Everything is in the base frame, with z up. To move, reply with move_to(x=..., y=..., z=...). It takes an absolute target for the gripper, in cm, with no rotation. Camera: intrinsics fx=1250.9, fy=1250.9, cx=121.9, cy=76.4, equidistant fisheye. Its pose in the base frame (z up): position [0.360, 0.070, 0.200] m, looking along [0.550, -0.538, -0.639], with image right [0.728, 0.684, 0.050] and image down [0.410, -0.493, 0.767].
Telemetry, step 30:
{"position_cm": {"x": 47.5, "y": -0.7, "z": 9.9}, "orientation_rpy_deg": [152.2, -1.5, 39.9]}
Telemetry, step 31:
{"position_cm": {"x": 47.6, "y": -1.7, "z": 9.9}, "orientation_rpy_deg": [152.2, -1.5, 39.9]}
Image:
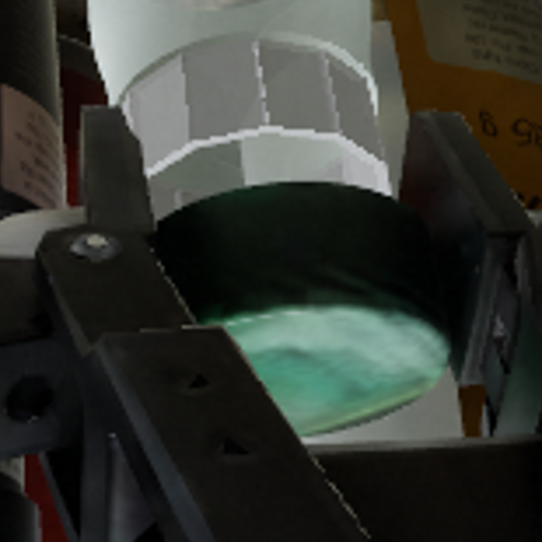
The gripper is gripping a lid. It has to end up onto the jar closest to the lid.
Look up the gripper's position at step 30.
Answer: {"x": 47.5, "y": -0.7, "z": 9.9}
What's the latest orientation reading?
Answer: [152.2, -1.5, 39.9]
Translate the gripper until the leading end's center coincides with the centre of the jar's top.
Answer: move_to(x=47.0, y=-1.5, z=9.4)
